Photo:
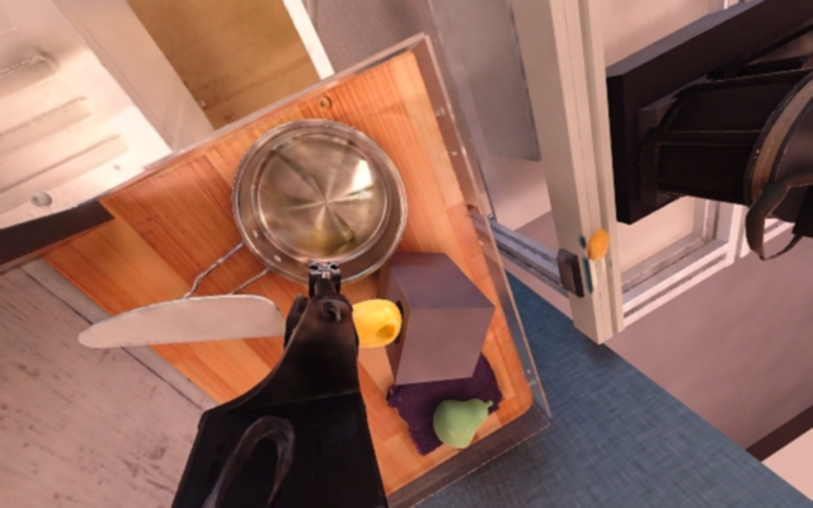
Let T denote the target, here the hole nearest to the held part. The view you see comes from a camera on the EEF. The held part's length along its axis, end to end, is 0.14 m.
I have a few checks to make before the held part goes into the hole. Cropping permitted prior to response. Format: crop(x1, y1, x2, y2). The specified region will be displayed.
crop(160, 160, 440, 440)
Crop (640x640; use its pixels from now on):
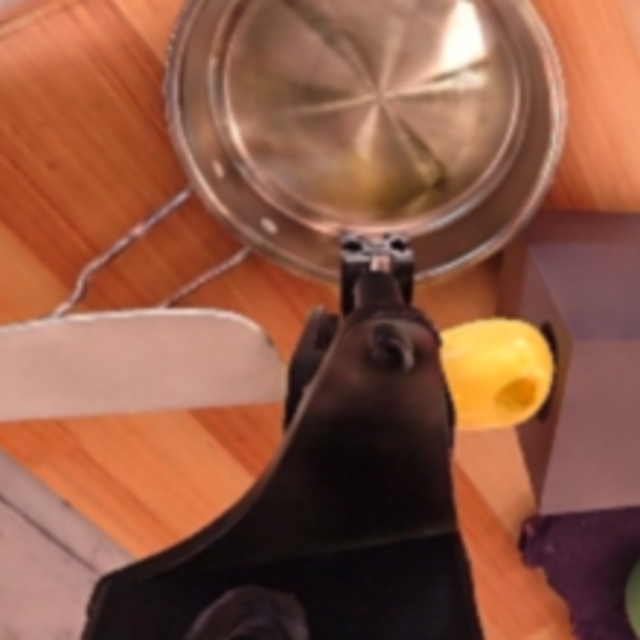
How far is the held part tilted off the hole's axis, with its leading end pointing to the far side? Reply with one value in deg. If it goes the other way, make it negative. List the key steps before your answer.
If it were straight, the held part would be seen about 73° from end-on
It's seen about 74° from end-on
Its back end leans 74 - 73 = 1° to the far side, so its leading end points to the near side
=> -1
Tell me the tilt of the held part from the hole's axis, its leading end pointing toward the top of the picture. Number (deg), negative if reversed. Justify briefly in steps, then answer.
Leading end at [551, 372]
50 mm back along its center line: [333, 375]
If it were straight, that would be at [332, 379]
The difference has a component of 4.0 px toward the top of the picture
At about 4.7 px/mm, that's 4.0 / 4.7 = 0.9 mm
Its back end leans asin(0.9 / 50) = 1° that way, so its leading end points toward the bottom of the picture
=> -1
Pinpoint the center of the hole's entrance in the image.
[543, 372]
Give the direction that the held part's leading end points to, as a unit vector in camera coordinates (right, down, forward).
[0.96, 0.05, 0.28]
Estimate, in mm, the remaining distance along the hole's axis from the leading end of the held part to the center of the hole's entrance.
1.4 mm
